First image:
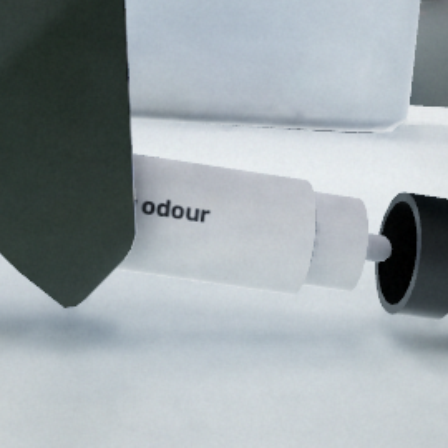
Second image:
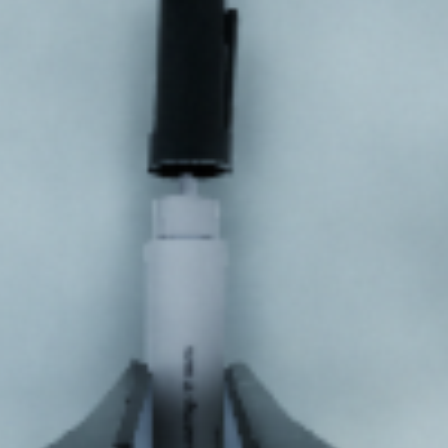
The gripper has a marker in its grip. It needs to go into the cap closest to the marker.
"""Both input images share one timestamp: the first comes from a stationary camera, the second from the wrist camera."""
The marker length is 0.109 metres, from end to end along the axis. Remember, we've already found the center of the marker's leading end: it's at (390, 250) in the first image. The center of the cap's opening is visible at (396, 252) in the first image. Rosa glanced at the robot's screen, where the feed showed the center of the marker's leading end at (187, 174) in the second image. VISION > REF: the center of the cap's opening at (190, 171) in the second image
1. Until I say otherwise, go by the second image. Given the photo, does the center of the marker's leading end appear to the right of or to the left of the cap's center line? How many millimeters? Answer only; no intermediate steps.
0.5 mm left
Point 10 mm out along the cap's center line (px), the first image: (325, 241)
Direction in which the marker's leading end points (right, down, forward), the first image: [0.98, 0.16, 0.10]
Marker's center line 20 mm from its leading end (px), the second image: (187, 279)
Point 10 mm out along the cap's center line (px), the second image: (189, 224)
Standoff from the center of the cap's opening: 0.7 mm
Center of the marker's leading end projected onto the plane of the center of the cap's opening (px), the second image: (187, 170)
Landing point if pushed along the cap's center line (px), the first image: (395, 251)
